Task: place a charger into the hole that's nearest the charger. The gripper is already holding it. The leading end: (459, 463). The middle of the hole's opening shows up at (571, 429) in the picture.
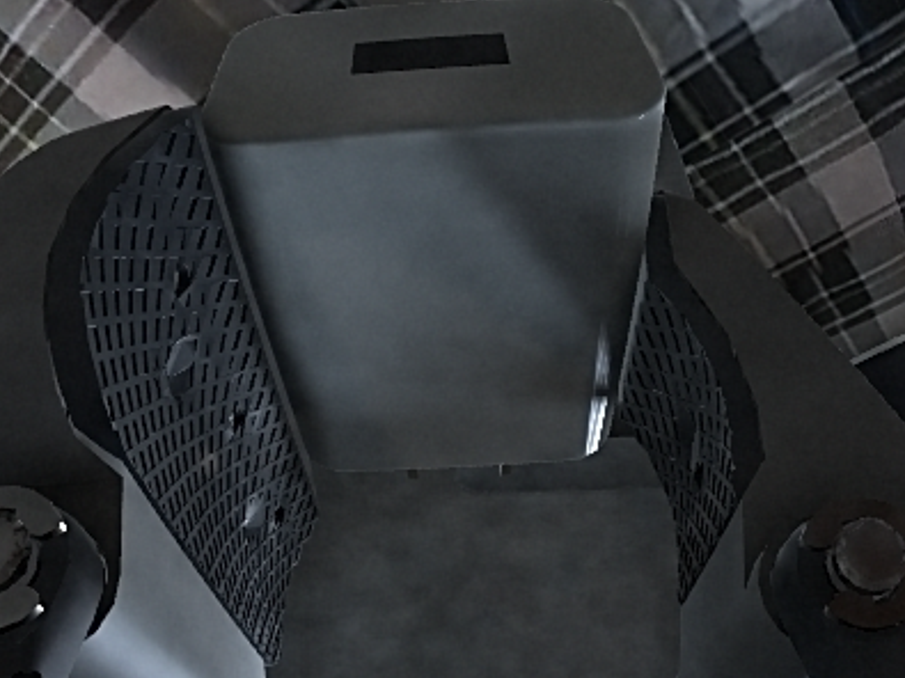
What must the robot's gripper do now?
Tilt the charger's back end 2.1° away from the camera, pivoting on its leading end. Twist it 3.8° clockwise, as seen from its back end. Move the charger 16.5 mm right and 11.9 mm away from the camera. Then guide it straight in.
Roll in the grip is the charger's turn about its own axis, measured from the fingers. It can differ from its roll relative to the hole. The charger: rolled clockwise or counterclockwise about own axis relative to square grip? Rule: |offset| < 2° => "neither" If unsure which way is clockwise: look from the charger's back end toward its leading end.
neither
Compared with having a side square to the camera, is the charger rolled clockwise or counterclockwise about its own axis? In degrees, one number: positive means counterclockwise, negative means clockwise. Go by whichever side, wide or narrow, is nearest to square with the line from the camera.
-1.1
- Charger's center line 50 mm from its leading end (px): (439, 181)
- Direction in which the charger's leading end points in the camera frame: [0.10, 0.71, 0.69]
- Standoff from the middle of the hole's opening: 8.2 mm
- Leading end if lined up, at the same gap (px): (574, 397)
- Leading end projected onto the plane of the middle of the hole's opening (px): (461, 493)
